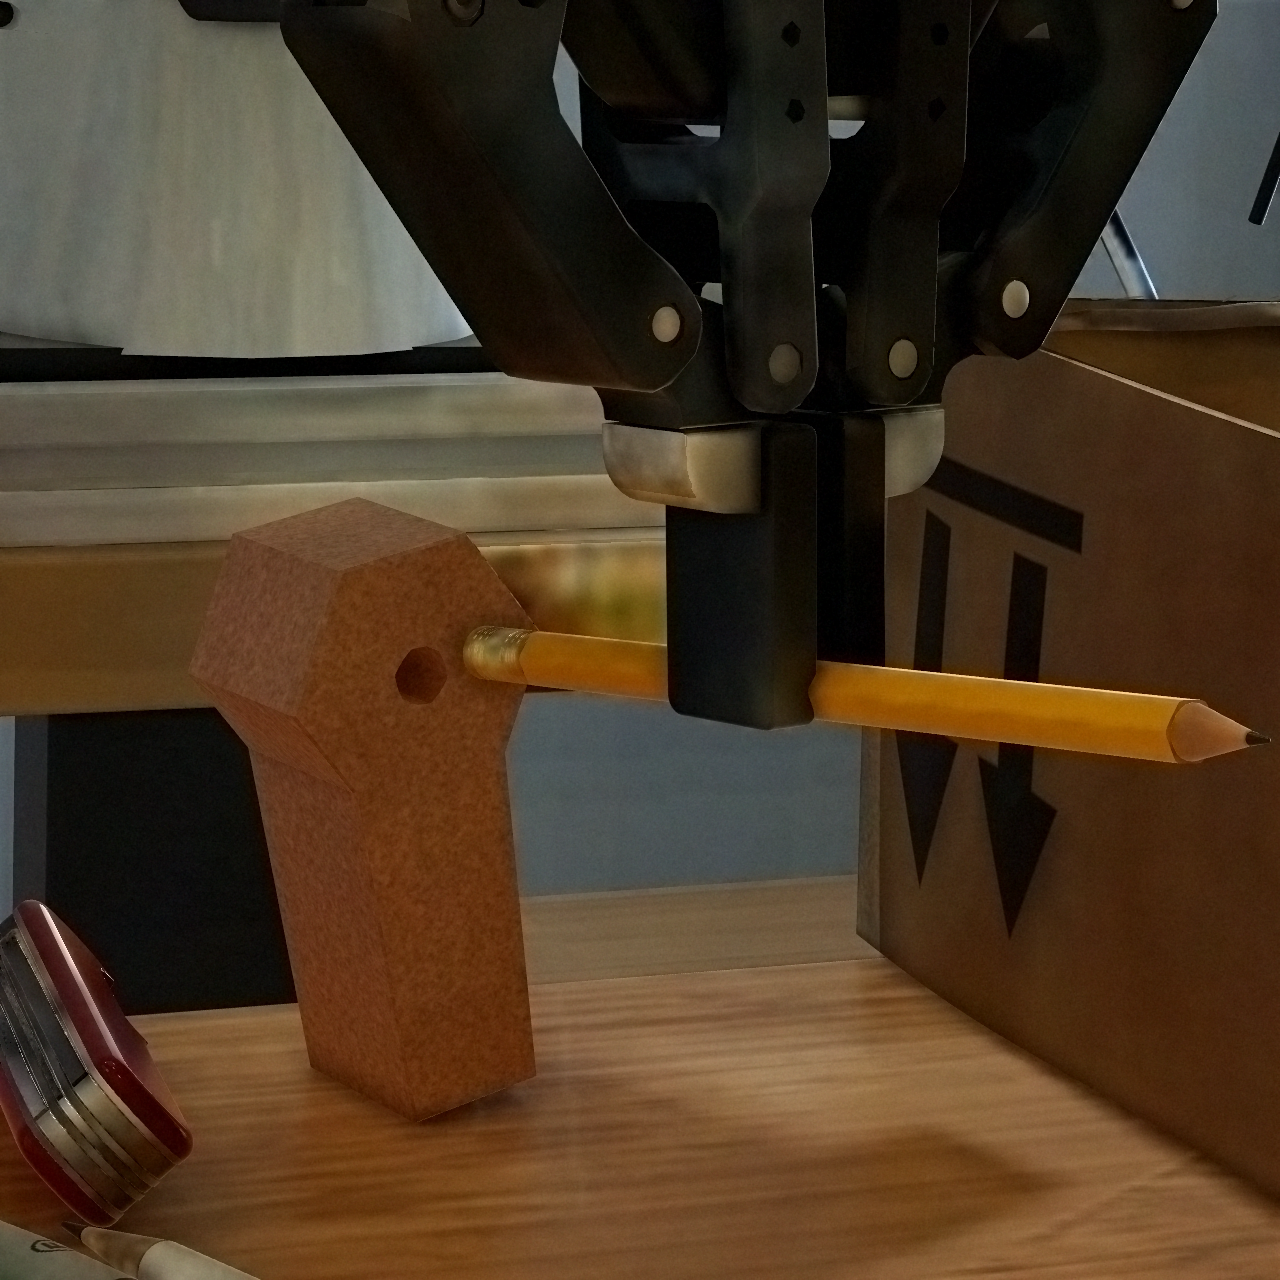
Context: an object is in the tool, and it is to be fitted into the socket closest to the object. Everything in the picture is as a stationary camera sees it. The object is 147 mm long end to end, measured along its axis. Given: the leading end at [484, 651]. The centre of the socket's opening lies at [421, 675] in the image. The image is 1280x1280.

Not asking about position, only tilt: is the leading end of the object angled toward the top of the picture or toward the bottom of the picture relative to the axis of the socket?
Down

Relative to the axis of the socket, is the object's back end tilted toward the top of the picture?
Yes

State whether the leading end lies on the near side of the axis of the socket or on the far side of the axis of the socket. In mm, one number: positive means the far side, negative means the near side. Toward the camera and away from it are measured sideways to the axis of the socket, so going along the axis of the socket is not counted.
-2.8

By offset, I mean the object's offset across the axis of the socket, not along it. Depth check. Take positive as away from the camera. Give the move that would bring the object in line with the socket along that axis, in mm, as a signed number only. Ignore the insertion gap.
+2.8

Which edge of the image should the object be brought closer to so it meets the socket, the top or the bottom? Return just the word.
bottom

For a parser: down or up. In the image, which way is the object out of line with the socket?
up
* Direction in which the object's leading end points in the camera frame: [-0.61, -0.06, 0.79]
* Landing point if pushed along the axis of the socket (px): [421, 627]
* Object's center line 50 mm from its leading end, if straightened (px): [698, 729]
